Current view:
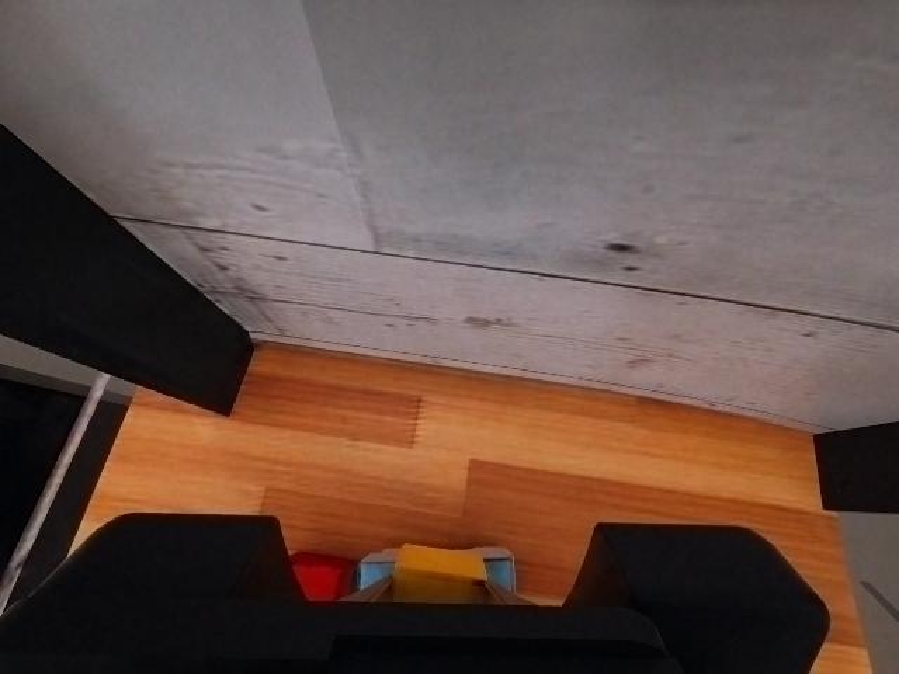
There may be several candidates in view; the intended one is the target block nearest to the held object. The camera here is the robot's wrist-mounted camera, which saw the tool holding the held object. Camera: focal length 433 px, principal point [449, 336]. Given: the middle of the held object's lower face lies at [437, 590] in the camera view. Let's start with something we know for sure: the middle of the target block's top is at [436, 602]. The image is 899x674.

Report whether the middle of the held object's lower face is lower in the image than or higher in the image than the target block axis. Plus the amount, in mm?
4.8 mm higher

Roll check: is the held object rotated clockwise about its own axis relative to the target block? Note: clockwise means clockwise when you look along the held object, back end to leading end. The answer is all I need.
yes

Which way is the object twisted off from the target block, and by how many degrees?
Clockwise, 9°

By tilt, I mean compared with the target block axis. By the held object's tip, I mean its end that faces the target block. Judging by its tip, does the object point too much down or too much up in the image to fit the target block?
up

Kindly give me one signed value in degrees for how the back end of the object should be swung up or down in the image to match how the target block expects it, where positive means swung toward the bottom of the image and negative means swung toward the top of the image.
-8°
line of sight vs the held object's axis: 19°
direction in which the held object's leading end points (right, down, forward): [0.00, 0.20, 0.98]

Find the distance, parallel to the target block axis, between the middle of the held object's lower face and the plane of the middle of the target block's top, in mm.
Can't tell exactly from nearly end-on: probably 0 to 16 mm. A look from the side would settle it.
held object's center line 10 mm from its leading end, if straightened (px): [436, 596]
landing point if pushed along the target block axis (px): [437, 588]
